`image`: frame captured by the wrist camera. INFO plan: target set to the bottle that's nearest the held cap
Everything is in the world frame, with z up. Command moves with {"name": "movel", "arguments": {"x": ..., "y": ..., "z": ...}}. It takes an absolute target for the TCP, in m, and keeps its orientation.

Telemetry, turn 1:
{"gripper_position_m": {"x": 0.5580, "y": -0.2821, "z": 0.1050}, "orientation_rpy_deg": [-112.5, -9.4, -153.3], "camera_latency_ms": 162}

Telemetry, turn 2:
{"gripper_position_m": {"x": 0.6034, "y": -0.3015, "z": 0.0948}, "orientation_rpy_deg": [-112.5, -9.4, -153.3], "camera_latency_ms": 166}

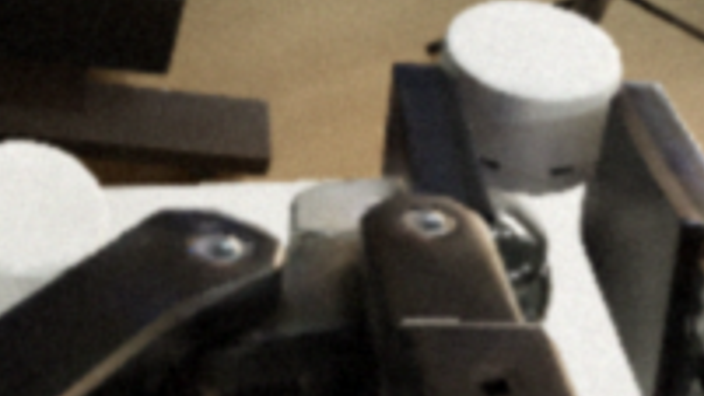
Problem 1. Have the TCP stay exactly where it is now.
{"name": "movel", "arguments": {"x": 0.6034, "y": -0.3015, "z": 0.0948}}
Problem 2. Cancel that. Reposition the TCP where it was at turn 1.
{"name": "movel", "arguments": {"x": 0.5580, "y": -0.2821, "z": 0.1050}}
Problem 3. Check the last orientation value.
[-112.5, -9.4, -153.3]
